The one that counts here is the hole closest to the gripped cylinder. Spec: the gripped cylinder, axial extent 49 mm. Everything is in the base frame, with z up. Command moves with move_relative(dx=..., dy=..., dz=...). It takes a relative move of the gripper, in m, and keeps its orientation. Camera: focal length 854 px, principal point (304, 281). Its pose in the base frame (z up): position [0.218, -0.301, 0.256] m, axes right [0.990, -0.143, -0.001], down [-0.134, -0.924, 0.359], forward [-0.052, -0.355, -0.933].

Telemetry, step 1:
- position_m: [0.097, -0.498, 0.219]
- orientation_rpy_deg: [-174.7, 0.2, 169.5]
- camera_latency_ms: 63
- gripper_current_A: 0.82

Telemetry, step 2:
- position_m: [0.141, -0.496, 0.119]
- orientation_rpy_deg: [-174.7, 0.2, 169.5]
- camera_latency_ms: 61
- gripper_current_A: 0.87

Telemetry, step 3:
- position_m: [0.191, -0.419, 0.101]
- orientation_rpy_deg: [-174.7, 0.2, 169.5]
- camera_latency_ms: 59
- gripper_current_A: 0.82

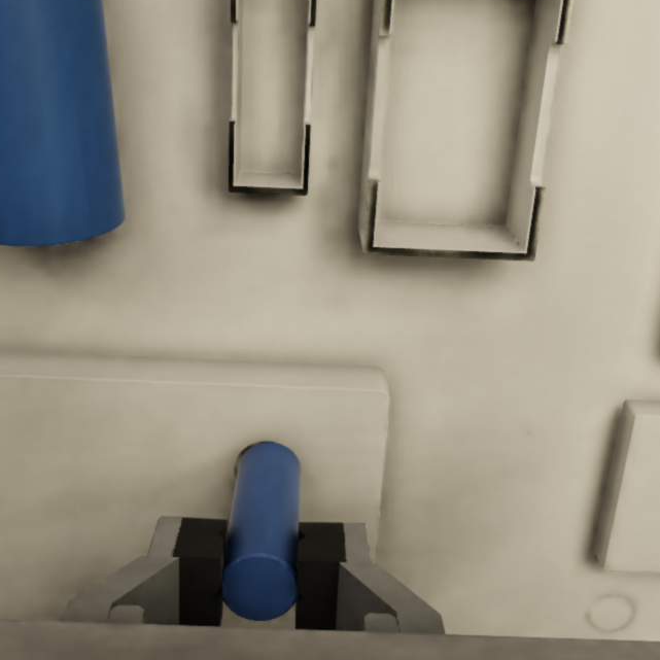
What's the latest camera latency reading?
59 ms

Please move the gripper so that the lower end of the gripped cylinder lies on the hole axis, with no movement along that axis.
move_relative(dx=-0.001, dy=-0.003, dz=0.000)
